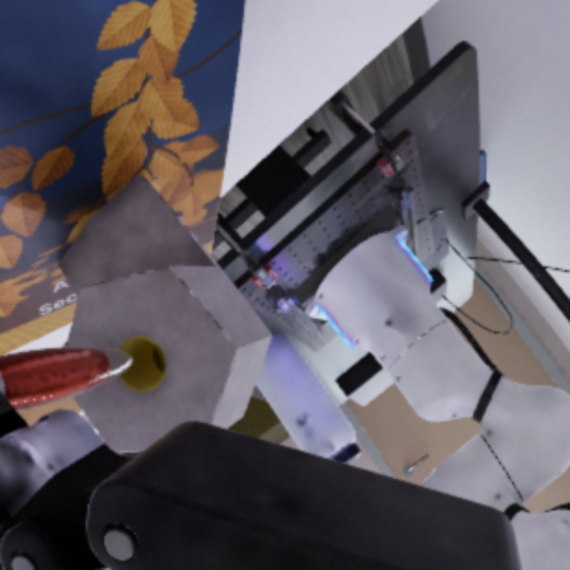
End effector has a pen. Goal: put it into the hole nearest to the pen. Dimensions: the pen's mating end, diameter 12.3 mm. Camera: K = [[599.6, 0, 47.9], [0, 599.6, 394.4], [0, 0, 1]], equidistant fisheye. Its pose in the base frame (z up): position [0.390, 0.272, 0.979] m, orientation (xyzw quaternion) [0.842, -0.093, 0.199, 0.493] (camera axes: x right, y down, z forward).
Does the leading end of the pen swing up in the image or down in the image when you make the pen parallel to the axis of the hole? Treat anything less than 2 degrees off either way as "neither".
Up
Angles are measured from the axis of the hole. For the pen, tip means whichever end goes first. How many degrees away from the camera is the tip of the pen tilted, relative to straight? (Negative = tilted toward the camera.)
-7°
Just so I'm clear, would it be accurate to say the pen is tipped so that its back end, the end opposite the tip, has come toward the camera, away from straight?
No
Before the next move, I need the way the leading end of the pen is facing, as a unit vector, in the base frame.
[0.83, -0.53, -0.16]
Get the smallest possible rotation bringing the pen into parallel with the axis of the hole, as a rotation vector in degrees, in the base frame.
[3, 5, -5]
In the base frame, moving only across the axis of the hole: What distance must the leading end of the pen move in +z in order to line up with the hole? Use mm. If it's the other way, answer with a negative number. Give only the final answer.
+0.8
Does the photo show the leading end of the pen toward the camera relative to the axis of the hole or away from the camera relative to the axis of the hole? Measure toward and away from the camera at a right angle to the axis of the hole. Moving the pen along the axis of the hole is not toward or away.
Toward
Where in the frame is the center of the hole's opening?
(140, 364)
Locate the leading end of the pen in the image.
(127, 360)
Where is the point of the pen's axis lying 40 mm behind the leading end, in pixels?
(28, 379)
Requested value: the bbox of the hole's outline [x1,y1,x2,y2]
[117, 338, 163, 389]
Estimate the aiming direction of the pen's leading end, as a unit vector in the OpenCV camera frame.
[0.67, -0.15, 0.73]
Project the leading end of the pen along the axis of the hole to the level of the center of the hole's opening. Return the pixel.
(146, 354)
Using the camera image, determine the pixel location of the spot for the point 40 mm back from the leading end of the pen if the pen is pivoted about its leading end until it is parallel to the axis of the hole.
(46, 384)
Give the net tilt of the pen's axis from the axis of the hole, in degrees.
7 degrees
